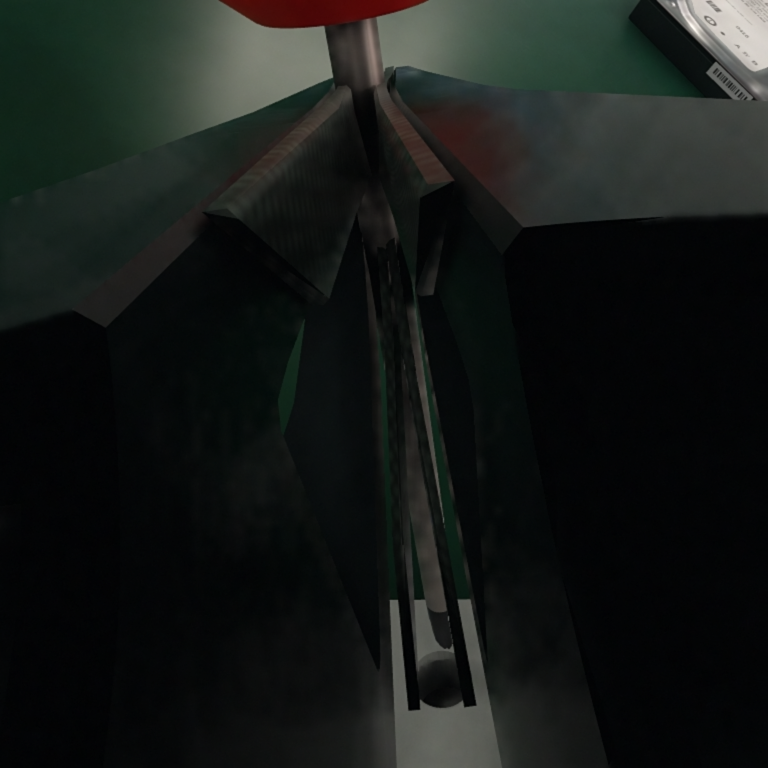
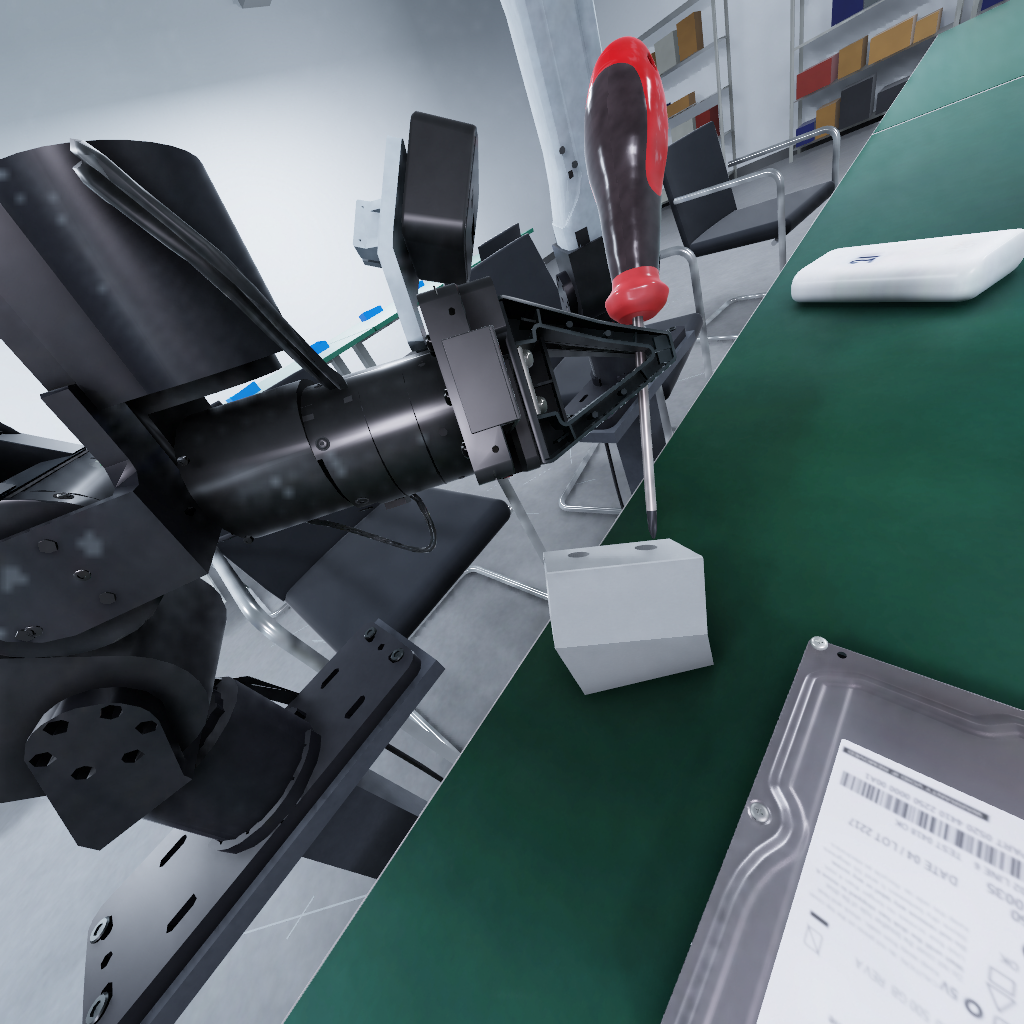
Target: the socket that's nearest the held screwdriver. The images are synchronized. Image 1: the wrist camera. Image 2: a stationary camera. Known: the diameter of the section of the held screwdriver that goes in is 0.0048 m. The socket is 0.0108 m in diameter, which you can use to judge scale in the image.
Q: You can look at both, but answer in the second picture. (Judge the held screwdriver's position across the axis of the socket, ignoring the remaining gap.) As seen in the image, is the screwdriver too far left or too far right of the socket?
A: Too far right
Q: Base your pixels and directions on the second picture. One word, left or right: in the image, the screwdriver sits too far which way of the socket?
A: right
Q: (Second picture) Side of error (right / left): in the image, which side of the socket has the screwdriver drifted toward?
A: Right
